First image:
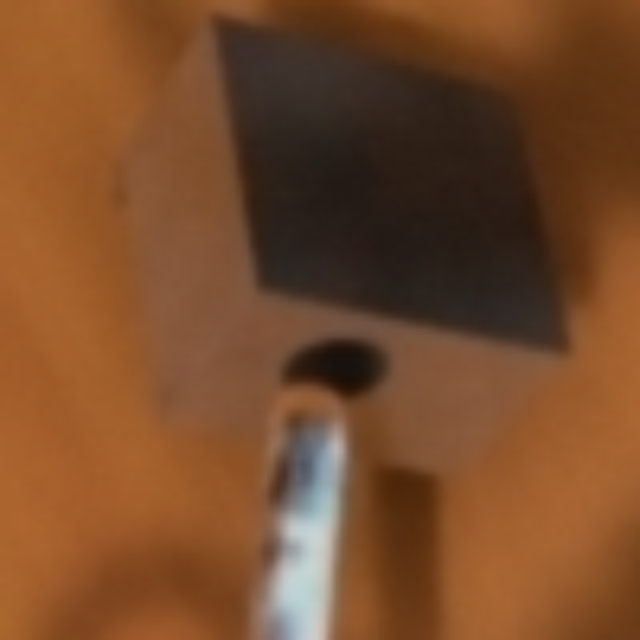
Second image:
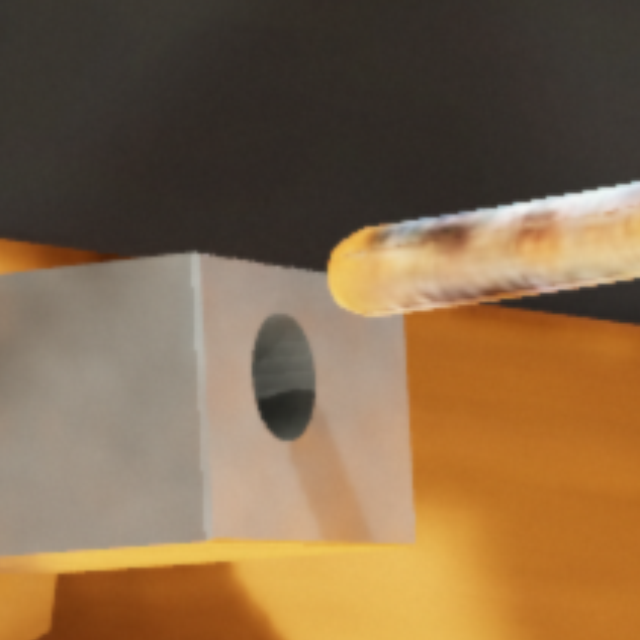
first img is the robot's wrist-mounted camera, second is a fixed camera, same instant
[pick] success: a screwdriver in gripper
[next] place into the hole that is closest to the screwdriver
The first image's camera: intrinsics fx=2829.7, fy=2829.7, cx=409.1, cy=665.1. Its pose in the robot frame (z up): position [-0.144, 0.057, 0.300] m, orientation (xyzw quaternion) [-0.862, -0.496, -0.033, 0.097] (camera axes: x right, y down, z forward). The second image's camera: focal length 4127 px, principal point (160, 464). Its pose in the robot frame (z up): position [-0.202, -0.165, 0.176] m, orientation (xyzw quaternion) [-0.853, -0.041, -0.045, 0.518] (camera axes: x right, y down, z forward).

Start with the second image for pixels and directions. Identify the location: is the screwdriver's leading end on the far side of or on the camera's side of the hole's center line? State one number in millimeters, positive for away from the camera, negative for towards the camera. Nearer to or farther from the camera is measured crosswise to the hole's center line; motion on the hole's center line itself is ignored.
-7
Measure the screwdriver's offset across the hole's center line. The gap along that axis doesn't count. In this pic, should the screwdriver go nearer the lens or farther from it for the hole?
Farther
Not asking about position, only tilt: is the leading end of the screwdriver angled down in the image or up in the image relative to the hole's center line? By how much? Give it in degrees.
1° down
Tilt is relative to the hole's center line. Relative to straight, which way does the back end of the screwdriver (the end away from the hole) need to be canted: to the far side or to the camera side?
Far side
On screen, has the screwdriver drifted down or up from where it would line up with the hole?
Up
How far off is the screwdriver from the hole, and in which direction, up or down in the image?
7 mm up
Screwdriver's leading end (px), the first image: (309, 401)
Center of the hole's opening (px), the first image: (335, 370)
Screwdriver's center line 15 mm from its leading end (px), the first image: (304, 532)
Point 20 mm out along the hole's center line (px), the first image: (367, 545)
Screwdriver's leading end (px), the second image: (347, 275)
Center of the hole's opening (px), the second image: (284, 377)
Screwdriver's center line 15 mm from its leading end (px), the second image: (513, 254)
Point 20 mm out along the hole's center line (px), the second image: (522, 354)
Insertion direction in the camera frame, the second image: [-0.87, 0.07, 0.49]
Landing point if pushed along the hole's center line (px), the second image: (231, 288)
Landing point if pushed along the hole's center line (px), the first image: (294, 316)
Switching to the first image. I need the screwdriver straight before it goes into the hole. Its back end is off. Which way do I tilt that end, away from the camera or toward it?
Away from the camera.
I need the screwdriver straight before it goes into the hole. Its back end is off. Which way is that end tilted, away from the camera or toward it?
Toward the camera.
